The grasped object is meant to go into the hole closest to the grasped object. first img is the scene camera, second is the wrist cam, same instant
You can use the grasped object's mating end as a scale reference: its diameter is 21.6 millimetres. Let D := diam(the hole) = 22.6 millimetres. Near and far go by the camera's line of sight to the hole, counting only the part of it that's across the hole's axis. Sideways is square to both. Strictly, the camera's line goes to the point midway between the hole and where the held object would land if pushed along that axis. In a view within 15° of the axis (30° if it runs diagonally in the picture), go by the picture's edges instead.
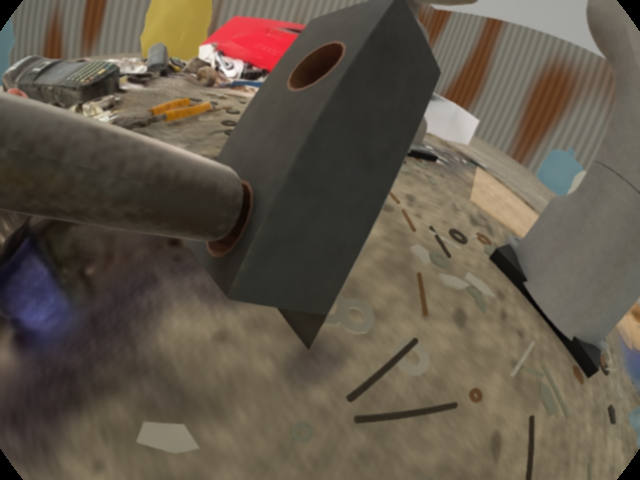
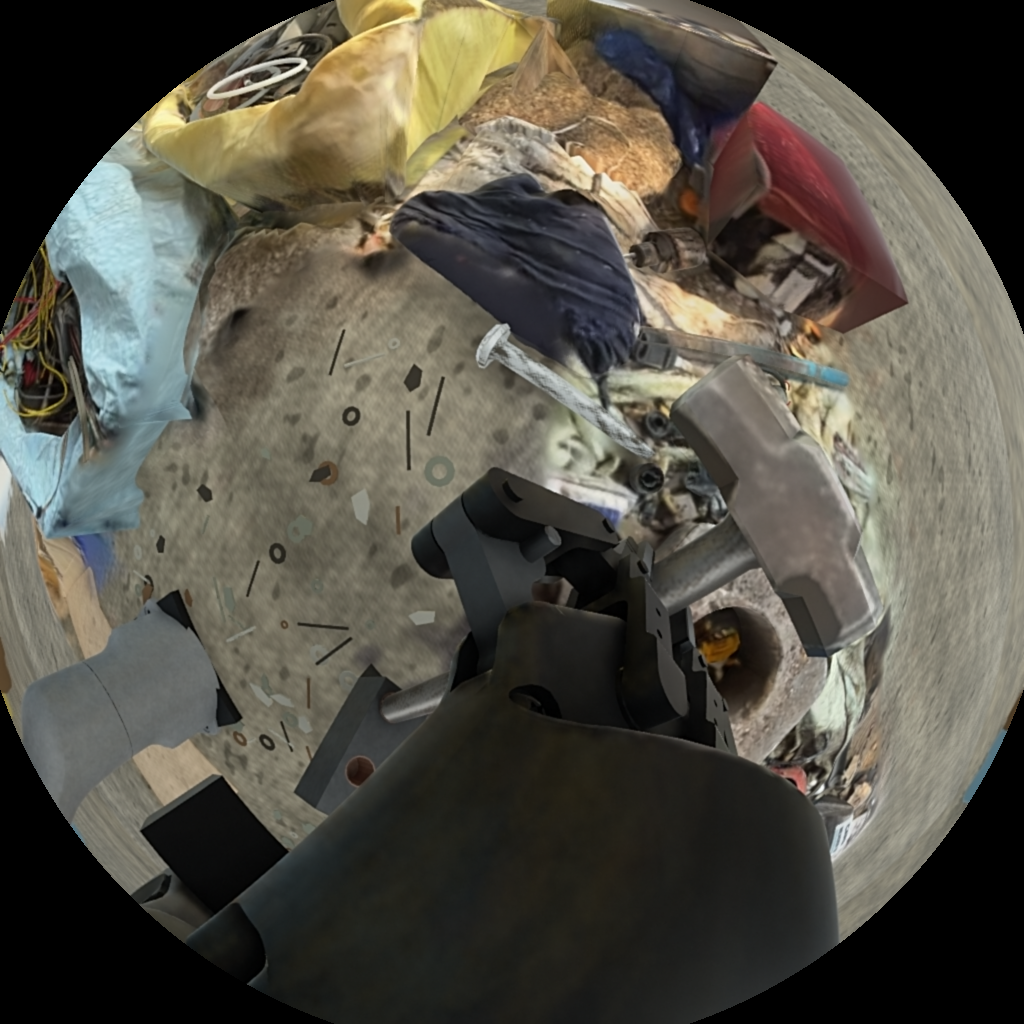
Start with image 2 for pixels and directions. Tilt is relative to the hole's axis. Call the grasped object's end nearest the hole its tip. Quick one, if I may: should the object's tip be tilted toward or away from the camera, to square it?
Toward
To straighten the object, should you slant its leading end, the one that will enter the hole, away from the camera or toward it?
toward
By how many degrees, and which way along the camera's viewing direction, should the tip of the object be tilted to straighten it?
5.1° toward the camera
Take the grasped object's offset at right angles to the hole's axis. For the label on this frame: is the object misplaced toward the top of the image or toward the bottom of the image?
Bottom
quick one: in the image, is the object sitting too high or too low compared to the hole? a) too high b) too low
b
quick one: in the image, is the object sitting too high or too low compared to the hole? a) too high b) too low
b
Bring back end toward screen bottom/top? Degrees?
Toward screen bottom, 11.4°
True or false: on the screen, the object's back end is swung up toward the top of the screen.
True
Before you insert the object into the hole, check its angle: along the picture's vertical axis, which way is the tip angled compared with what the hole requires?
Down
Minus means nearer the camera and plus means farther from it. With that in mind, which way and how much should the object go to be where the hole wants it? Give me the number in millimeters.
+4 mm
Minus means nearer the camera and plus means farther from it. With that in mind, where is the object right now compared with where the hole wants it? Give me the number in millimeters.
-4 mm
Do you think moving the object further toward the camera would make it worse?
Yes
